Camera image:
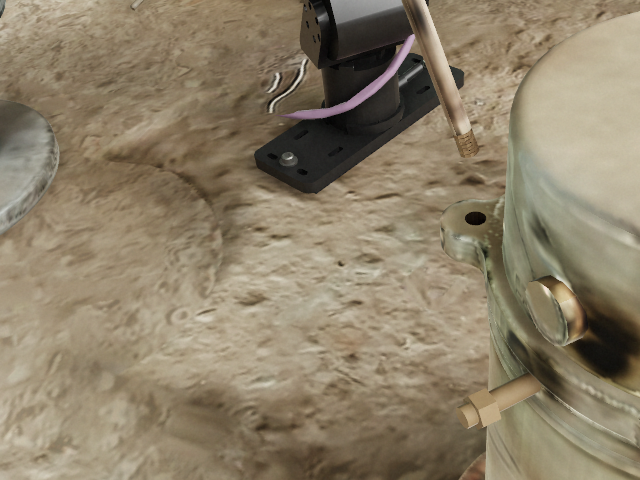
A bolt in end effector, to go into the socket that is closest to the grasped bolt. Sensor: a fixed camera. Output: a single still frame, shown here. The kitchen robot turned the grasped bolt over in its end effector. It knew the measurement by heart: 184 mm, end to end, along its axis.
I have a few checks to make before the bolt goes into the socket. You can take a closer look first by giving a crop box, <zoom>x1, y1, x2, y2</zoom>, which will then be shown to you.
<zoom>370, 50, 600, 280</zoom>
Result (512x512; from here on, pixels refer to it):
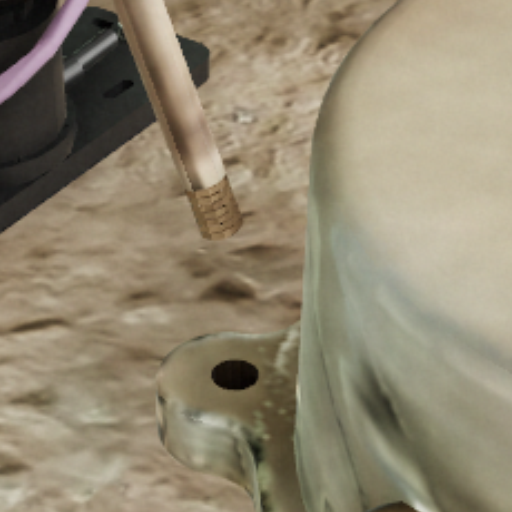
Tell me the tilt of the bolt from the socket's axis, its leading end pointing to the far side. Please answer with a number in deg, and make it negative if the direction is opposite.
-6
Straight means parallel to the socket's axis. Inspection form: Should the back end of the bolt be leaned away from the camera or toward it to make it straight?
The back end should be leaned 6° toward the camera.
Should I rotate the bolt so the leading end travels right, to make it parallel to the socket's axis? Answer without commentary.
No
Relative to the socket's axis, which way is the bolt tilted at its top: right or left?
Left
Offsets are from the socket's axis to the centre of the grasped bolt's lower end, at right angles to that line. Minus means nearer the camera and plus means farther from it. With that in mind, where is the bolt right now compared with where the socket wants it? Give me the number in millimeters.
+0.8 mm
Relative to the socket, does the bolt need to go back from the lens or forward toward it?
Forward toward the lens, 0.8 mm.
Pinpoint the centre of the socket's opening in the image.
(234, 375)
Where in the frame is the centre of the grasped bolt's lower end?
(223, 230)
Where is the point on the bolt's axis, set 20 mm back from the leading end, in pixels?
(168, 84)
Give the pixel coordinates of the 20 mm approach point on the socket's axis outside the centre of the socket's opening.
(236, 247)
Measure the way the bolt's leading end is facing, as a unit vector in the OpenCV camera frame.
[0.40, 0.77, 0.50]
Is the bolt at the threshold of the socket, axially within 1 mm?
No
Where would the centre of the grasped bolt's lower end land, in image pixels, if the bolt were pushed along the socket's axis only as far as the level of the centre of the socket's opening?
(222, 371)
